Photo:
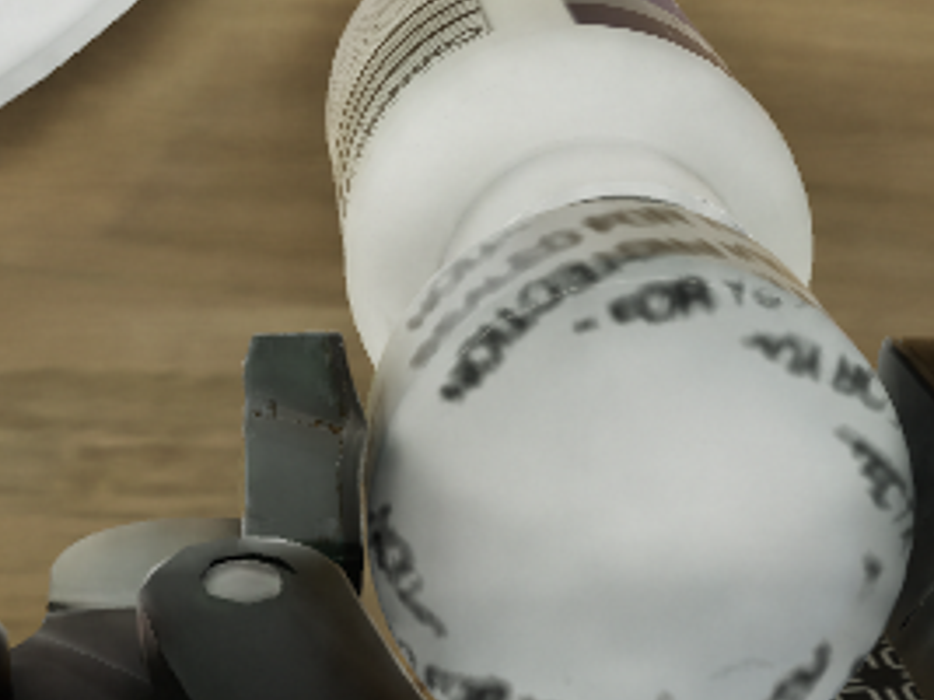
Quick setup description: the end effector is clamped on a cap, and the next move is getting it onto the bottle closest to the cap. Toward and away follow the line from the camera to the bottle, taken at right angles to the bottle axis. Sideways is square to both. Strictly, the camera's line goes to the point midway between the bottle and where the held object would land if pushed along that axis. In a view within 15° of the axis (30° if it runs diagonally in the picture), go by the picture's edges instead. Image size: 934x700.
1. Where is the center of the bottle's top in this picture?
(615, 344)
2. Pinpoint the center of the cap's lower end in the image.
(609, 435)
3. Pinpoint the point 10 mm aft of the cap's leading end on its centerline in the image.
(633, 489)
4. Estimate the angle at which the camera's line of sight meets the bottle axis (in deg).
23.8°
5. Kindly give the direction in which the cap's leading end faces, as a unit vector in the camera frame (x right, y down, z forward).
[-0.06, -0.27, 0.96]
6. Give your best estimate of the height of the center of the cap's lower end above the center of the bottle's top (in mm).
29.5 mm
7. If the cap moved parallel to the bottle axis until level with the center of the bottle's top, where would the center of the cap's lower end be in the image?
(556, 298)
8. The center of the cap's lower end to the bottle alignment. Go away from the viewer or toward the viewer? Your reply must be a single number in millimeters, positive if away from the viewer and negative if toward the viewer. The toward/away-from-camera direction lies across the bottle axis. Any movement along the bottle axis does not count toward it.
+6.3
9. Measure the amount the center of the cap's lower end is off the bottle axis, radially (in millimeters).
7.1 mm
